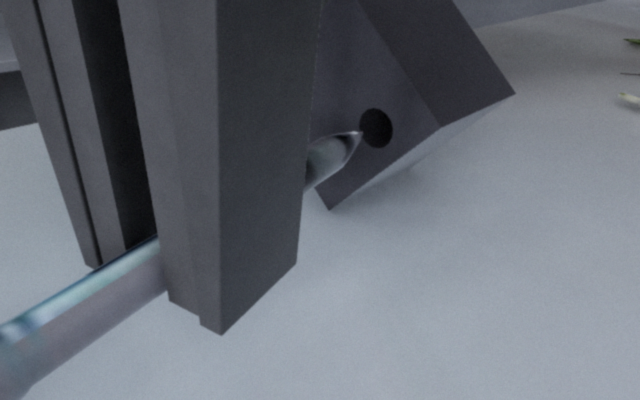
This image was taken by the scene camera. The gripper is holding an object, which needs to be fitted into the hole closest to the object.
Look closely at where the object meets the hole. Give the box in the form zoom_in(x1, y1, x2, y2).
zoom_in(240, 80, 400, 240)
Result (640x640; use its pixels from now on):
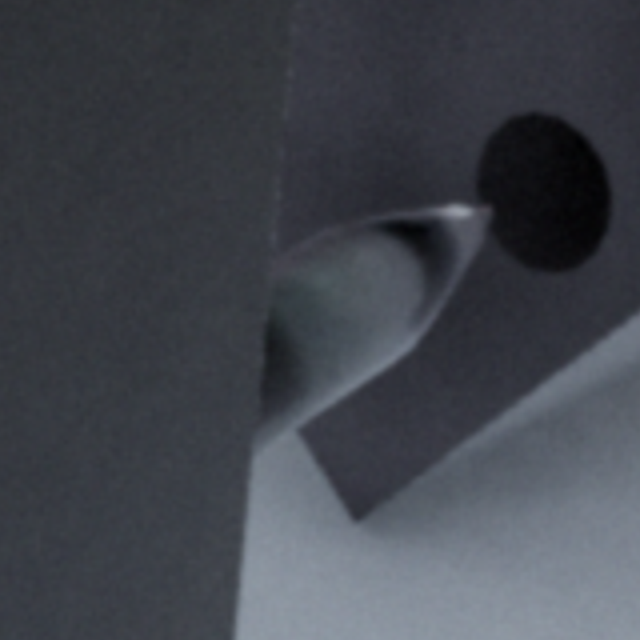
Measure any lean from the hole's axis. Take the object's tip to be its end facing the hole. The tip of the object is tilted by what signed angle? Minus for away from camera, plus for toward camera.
-8°
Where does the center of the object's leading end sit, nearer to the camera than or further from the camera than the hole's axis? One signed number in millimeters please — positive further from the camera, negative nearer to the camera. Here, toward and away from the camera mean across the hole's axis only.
-0.3
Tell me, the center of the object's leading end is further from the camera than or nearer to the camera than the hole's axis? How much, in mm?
nearer, 0.3 mm
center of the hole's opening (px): (542, 193)
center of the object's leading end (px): (488, 213)
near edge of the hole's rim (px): (605, 169)
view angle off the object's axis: 32°
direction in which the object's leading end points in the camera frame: [0.51, -0.39, 0.76]
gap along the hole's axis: 7.3 mm
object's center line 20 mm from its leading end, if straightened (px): (311, 281)
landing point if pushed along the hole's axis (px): (545, 191)
